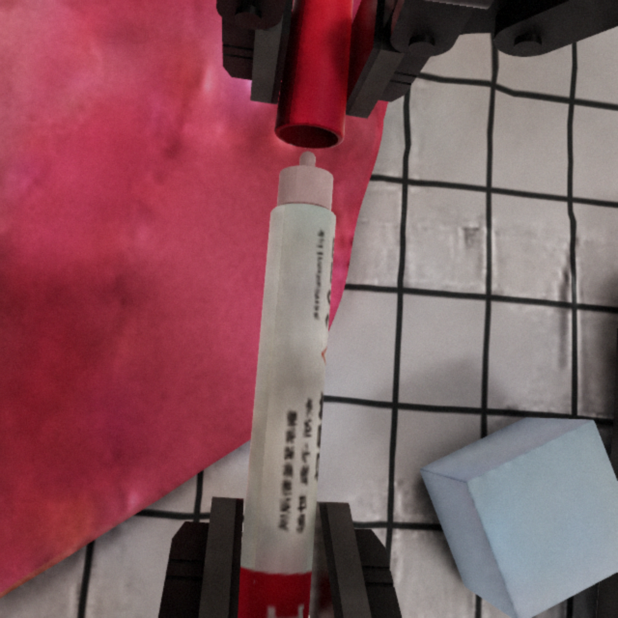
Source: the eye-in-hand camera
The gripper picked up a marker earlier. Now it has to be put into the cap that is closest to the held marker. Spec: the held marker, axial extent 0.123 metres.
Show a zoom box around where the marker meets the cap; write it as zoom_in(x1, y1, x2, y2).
zoom_in(190, 80, 470, 360)
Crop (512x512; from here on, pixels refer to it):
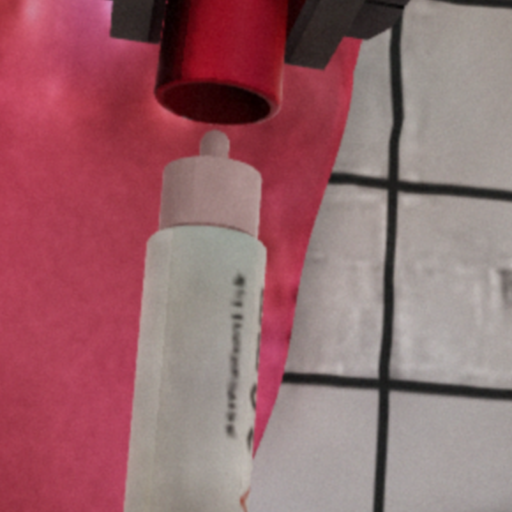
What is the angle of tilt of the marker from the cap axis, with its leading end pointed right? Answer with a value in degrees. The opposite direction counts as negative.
-2
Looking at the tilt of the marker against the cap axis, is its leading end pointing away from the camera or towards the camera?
Away
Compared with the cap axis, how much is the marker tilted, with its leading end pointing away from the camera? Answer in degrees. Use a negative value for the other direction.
4
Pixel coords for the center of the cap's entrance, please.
(216, 104)
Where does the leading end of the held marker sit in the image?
(216, 130)
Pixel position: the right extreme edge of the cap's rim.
(270, 110)
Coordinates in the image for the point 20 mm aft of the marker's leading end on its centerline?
(204, 280)
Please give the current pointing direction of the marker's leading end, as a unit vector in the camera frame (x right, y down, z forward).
[0.07, -0.98, 0.19]
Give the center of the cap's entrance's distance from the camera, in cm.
16.8 cm
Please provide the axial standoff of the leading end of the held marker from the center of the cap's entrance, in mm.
4
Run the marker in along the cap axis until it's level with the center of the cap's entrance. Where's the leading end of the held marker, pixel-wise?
(218, 104)
